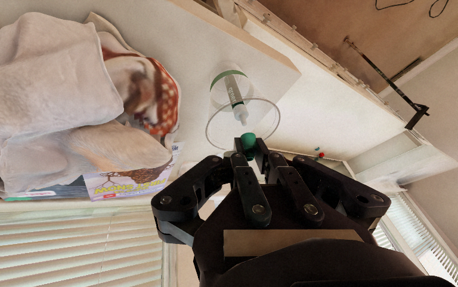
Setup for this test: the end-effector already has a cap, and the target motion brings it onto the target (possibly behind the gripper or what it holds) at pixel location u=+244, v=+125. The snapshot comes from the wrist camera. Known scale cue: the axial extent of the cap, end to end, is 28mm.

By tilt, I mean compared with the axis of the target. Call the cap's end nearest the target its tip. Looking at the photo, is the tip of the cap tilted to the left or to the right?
To the right.

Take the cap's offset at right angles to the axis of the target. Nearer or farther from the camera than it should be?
nearer
